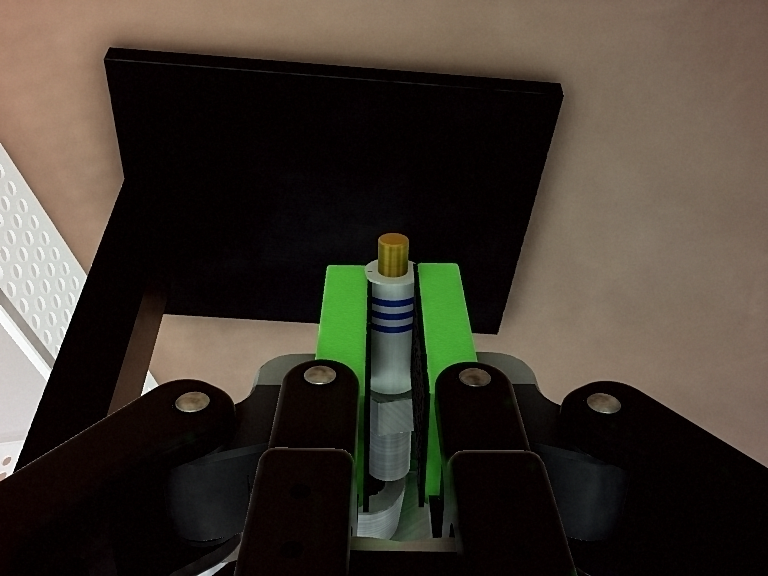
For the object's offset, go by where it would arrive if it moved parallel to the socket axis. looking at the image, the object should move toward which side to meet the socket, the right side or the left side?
the left side
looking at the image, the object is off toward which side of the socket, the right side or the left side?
the right side
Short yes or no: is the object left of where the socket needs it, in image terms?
No
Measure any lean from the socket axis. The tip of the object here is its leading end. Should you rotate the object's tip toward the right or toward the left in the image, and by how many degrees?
Toward the left, 5°
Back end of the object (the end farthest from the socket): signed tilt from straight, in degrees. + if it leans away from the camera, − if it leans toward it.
14°
